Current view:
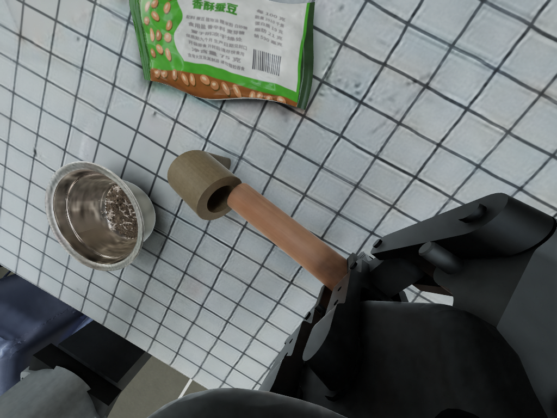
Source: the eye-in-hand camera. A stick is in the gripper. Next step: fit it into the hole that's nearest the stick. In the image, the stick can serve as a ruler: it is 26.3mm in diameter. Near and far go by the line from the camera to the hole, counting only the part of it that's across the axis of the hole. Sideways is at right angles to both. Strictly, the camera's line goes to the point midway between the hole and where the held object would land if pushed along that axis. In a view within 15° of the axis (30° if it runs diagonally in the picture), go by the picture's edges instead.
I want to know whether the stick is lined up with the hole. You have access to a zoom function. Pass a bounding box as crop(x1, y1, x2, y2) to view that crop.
crop(160, 140, 310, 290)
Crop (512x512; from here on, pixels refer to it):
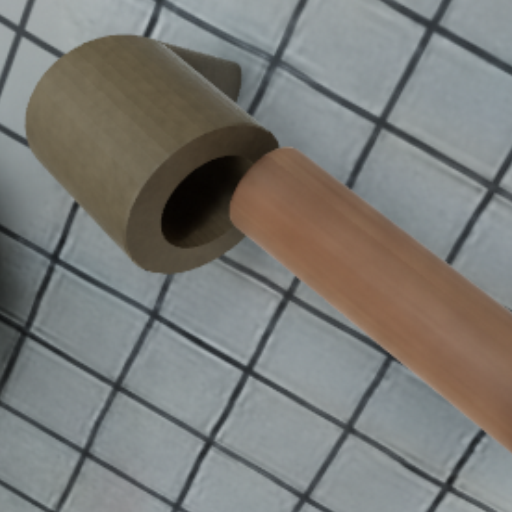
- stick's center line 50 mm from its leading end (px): (408, 299)
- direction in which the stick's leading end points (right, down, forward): [-0.78, -0.60, 0.19]

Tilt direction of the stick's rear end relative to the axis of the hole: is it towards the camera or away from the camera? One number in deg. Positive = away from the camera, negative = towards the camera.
7.6

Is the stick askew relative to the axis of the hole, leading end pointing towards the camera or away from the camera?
towards
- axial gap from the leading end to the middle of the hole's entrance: 4.4 mm

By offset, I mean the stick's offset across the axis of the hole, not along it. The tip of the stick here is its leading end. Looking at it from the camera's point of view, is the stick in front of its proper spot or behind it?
behind

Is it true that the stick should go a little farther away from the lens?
No
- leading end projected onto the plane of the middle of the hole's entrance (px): (252, 175)

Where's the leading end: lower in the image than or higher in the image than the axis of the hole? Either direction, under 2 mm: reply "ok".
higher

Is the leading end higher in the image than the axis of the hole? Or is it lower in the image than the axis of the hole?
higher
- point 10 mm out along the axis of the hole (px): (236, 225)
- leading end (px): (263, 184)
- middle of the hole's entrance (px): (212, 203)
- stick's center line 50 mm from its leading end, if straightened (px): (399, 303)
